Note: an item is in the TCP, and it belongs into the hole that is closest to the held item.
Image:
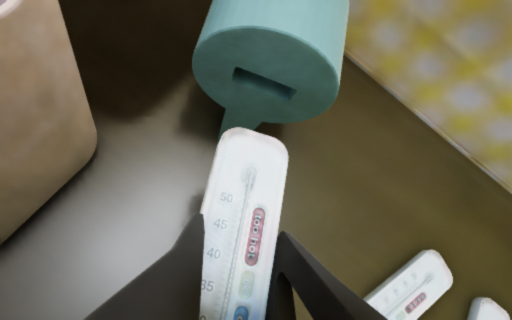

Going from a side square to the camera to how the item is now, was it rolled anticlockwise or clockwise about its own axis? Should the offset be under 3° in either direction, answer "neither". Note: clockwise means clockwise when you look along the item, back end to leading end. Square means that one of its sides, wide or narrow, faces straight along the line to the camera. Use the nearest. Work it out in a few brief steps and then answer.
Across its leading end, its midline runs from (231, 128) to (279, 144)
Square to the camera, that would run from (230, 131) to (281, 141)
So it's rolled about 12° clockwise
Final answer: Clockwise
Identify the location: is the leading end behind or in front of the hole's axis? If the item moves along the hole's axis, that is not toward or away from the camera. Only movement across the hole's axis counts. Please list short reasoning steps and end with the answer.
Leading end at (255, 136), hole at (263, 85)
Gap along the axis ≈ 30.5 mm
Pushed straight in, it lands at (269, 79)
Its miss has a component of 6.8 px toward the viewer
Scale that way ≈ 1.3 px/mm
Offset = 6.8 / 1.3 = 5.2 mm
Final answer: In front
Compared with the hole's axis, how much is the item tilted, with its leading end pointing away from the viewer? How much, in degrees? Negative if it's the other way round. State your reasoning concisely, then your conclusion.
If it were straight, the item would be seen about 63° from end-on
It's seen about 61° from end-on
Its back end leans 63 - 61 = 2° toward the viewer, so its leading end points away from the viewer
Final answer: 2
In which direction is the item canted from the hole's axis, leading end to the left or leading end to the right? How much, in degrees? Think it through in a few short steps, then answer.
Leading end at (255, 136)
50 mm back along its center line: (231, 255)
If it were straight, that would be at (228, 255)
The difference has a component of 3.5 px to the right
At about 2.75 px/mm, that's 3.5 / 2.75 = 1.3 mm
Its back end leans asin(1.3 / 50) = 1° that way, so its leading end points to the left
Final answer: 1° left
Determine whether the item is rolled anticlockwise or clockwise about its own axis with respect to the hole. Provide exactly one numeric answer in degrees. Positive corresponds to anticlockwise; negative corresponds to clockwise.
1
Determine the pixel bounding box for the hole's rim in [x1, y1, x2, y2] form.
[229, 66, 298, 102]
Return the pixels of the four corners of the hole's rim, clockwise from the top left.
(235, 66), (298, 90), (288, 102), (229, 80)
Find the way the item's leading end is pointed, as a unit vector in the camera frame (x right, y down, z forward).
[0.17, -0.89, 0.43]
